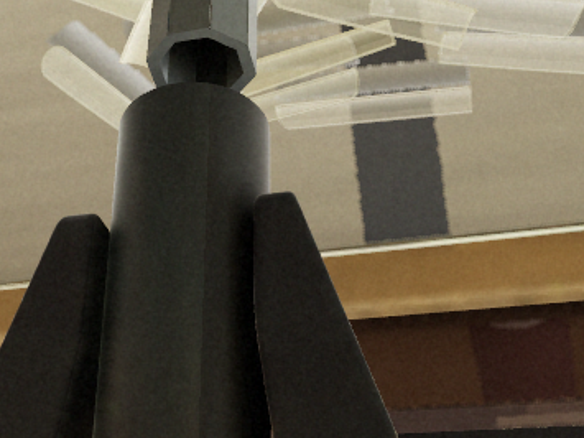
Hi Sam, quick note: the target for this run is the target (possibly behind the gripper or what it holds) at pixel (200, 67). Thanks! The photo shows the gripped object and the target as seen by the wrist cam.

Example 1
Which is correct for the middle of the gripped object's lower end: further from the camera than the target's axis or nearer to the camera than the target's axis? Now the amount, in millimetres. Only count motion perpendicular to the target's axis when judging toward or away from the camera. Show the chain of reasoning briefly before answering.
Leading end at [193, 133], target at [200, 67]
Gap along the axis ≈ 8.4 mm
Pushed straight on, it lands at [196, 80]
Its miss has a component of 13.3 px further from the camera
Scale that way ≈ 5.94 px/mm
Offset = 13.3 / 5.94 = 2.2 mm
So: further, 2.2 mm

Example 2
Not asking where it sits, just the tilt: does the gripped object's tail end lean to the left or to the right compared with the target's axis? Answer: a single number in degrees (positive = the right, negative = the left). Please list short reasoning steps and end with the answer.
Leading end at [193, 133]
30 mm back along its center line: [184, 364]
If it were straight, that would be at [180, 362]
The difference has a component of 4.0 px to the right
At about 10.36 px/mm, that's 4.0 / 10.36 = 0.4 mm
Its tail end leans asin(0.4 / 30) = 1° that way, so its leading end points to the left
So: +1

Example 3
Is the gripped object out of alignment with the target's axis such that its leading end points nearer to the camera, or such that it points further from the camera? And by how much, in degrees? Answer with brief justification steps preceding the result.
Leading end at [193, 133]
30 mm back along its center line: [184, 364]
If it were straight, that would be at [180, 362]
The difference has a component of 1.5 px further from the camera
At about 5.32 px/mm, that's 1.5 / 5.32 = 0.3 mm
Its tail end leans asin(0.3 / 30) = 1° that way, so its leading end points nearer to the camera
So: nearer, 1°

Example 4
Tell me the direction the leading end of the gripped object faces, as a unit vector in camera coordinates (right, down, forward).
[0.13, -0.75, 0.65]

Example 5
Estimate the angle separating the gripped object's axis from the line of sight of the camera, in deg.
49°
